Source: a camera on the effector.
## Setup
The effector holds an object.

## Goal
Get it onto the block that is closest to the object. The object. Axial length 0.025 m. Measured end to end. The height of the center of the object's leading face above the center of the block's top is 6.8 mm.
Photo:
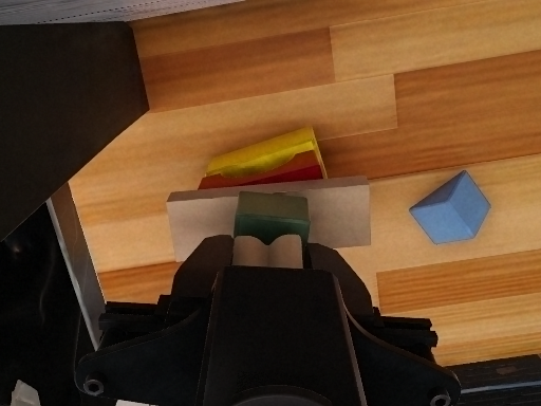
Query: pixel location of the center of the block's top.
(268, 251)
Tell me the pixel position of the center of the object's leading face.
(268, 258)
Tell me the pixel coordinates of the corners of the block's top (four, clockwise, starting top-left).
(235, 213), (310, 221), (300, 287), (228, 280)
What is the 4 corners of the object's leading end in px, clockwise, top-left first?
(233, 233), (301, 232), (300, 281), (238, 282)
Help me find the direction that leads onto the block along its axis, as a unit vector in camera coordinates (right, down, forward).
[0.00, -0.34, 0.94]
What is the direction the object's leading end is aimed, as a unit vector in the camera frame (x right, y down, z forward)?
[0.01, -0.60, 0.80]
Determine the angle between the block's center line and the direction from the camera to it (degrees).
25 deg
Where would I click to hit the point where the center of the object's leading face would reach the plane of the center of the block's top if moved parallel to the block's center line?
(268, 250)
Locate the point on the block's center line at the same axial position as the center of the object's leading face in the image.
(268, 259)
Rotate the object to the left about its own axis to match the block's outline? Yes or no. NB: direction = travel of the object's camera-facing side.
No
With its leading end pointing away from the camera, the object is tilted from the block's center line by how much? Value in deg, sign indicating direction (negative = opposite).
-17
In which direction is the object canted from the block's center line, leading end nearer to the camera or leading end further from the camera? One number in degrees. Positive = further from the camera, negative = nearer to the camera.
-17
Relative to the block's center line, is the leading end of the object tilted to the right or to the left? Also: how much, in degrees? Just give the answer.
Right, 1 deg
